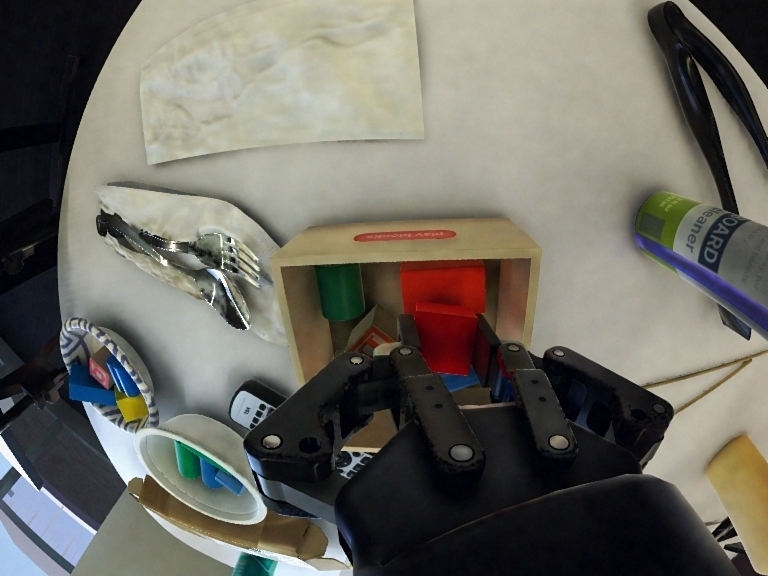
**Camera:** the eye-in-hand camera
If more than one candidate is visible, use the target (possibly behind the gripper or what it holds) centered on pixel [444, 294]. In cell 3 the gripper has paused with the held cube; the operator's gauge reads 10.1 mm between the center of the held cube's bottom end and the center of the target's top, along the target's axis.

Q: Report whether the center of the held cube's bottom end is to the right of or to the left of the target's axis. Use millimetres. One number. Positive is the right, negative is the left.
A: -4.3
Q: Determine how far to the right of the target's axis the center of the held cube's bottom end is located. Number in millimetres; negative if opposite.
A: -4.3
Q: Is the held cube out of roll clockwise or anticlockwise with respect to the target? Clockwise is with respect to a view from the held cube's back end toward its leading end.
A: clockwise
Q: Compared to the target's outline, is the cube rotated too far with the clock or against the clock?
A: with
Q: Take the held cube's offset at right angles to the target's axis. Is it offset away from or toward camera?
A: Away
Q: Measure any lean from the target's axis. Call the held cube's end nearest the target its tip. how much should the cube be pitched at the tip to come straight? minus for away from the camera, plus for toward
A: +16°
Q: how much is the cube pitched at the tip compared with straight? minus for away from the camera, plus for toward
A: -16°
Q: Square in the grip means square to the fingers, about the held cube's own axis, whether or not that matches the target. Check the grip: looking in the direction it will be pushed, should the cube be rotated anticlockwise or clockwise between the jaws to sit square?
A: It should be rotated anticlockwise between the jaws.
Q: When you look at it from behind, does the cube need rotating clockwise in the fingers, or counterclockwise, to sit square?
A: counterclockwise
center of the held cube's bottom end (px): (440, 329)
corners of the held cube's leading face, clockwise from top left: (417, 300), (471, 307), (462, 357), (410, 351)
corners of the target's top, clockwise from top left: (399, 272), (485, 266), (485, 314), (404, 320)
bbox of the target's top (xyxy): [399, 266, 485, 320]
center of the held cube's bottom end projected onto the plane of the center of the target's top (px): (439, 320)
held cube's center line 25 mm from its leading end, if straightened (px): (442, 355)
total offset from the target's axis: 17.2 mm
